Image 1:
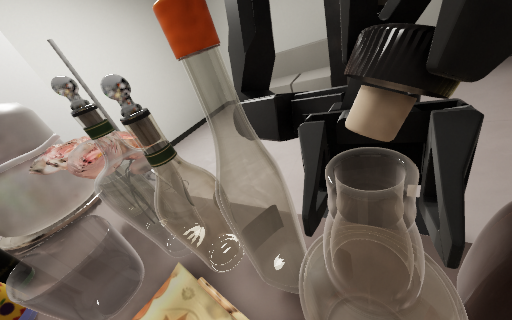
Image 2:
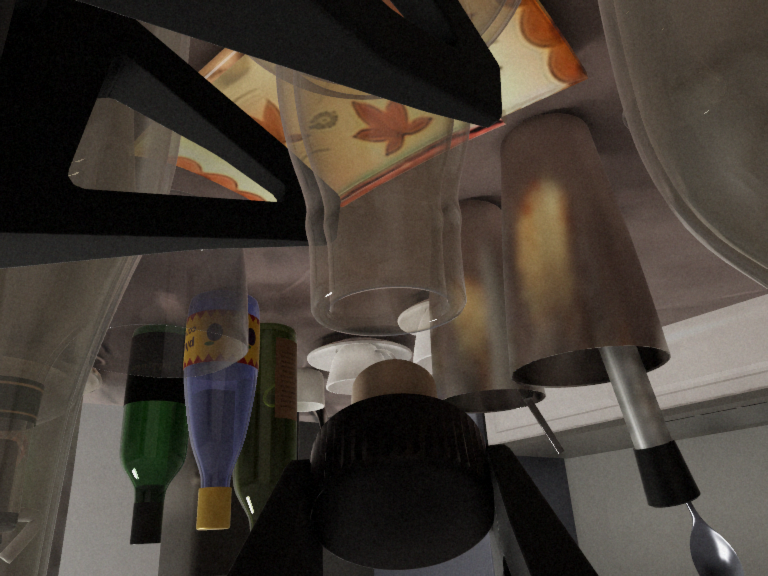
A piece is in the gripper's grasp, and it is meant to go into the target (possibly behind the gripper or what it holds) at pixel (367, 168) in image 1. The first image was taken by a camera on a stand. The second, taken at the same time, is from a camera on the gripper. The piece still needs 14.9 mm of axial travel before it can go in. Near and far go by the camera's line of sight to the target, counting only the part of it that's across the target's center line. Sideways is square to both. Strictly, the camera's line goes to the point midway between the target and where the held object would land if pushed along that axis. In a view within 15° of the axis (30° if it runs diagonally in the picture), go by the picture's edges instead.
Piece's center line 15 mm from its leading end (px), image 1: (390, 86)
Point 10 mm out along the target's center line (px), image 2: (392, 361)
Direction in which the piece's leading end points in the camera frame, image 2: [-0.04, -0.58, 0.82]
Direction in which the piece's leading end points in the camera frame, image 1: [-0.23, 0.88, 0.42]
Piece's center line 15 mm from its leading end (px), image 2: (398, 453)
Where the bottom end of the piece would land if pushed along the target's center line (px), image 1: (367, 168)

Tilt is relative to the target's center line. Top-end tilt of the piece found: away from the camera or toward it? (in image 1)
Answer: The top end is tilted 20° away from the camera.

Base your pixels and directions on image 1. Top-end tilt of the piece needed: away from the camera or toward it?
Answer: The top end needs tilting 20° toward the camera.

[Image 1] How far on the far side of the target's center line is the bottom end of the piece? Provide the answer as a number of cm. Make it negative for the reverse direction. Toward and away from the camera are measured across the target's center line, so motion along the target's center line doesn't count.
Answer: +0.01
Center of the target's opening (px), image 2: (389, 311)

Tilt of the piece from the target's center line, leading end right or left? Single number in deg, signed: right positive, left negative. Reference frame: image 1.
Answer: -25

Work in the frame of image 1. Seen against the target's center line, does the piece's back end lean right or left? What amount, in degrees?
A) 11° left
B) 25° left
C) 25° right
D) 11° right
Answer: C
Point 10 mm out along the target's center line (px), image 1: (366, 145)
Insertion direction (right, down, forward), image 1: [0.30, 0.81, 0.51]
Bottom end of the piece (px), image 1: (366, 133)
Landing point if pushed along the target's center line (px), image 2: (388, 311)
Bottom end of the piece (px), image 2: (393, 387)
